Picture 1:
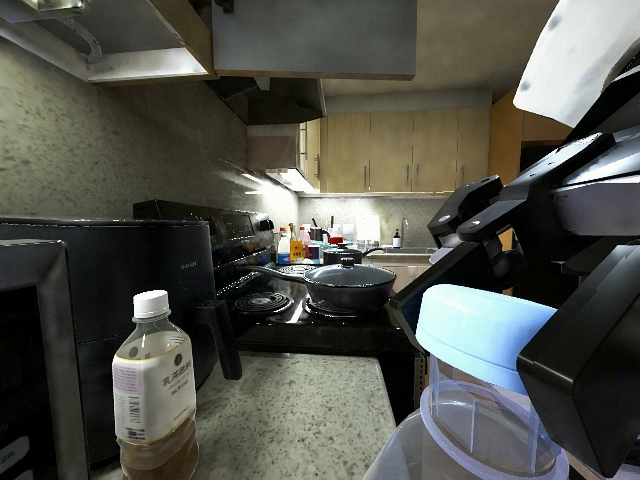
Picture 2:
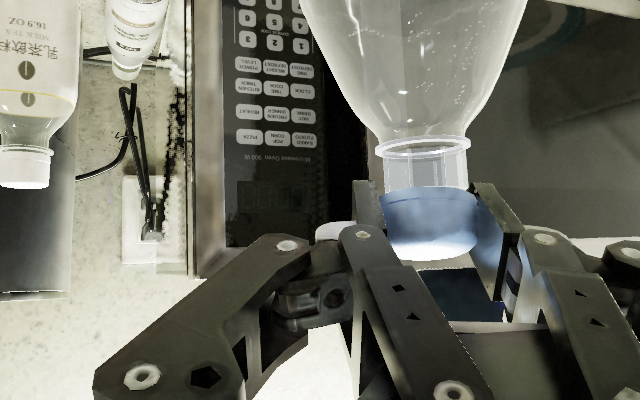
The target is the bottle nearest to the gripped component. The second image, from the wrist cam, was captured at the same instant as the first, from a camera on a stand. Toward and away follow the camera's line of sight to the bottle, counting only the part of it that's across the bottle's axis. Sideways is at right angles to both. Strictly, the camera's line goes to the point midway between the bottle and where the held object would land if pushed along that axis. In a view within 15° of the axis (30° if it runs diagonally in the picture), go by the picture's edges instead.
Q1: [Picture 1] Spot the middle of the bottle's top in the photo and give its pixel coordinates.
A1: (486, 371)
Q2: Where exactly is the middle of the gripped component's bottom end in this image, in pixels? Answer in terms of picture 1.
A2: (483, 357)
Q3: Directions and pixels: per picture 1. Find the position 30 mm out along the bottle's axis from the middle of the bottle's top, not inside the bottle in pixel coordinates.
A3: (492, 255)
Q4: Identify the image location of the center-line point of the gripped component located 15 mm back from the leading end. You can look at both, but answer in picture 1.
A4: (492, 300)
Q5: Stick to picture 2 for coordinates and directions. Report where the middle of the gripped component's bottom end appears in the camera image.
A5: (423, 202)
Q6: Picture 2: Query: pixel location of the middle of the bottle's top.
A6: (425, 192)
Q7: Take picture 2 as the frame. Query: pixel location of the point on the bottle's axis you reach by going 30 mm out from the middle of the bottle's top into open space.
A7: (431, 287)
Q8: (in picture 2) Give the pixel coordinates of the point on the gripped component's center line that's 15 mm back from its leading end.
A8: (425, 248)
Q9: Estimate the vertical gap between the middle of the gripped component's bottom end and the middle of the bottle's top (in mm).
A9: 3.1 mm
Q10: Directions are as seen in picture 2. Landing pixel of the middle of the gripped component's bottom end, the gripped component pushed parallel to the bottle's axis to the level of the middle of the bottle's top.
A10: (422, 192)
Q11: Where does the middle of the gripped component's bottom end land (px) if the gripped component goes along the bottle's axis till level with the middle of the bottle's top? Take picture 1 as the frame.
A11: (482, 369)
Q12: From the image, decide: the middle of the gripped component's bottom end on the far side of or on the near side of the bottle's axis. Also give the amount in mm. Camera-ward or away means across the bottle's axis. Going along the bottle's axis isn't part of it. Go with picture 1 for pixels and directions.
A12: far side, 0.2 mm
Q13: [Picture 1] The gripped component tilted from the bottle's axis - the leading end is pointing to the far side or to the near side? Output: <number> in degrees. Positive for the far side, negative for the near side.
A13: -11.6
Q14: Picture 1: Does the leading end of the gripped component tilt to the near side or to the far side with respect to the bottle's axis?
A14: near side
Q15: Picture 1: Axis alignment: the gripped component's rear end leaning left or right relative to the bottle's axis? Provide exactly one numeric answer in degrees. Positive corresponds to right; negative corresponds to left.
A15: 4.8
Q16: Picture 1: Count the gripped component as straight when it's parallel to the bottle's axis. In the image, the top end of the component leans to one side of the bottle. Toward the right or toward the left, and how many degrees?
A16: Toward the right, 4.8°
